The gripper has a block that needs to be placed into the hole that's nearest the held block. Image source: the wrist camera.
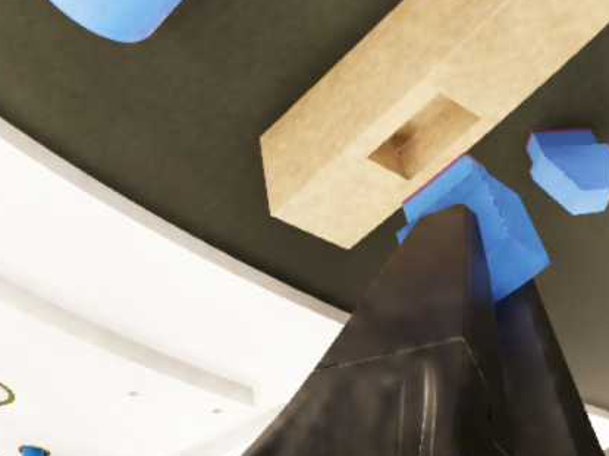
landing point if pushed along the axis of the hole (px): (424, 131)

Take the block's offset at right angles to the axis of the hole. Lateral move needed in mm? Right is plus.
-0.7 mm

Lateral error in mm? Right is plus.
0.7 mm
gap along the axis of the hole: 16.8 mm

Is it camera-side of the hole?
Yes.

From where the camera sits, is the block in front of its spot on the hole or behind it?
in front
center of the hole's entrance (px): (423, 138)

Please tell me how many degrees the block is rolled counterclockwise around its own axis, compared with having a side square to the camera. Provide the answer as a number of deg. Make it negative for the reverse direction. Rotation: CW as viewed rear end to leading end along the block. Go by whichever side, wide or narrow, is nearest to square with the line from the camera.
26

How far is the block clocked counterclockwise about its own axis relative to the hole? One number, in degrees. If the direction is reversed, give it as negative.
-3

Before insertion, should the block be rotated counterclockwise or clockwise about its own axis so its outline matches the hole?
counterclockwise
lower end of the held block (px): (445, 186)

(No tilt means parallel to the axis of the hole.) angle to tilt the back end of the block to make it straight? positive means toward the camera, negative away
-5°

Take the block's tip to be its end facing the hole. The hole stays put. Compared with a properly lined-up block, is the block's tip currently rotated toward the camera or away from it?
The tip is rotated 5° away from the camera.
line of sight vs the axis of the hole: 46°
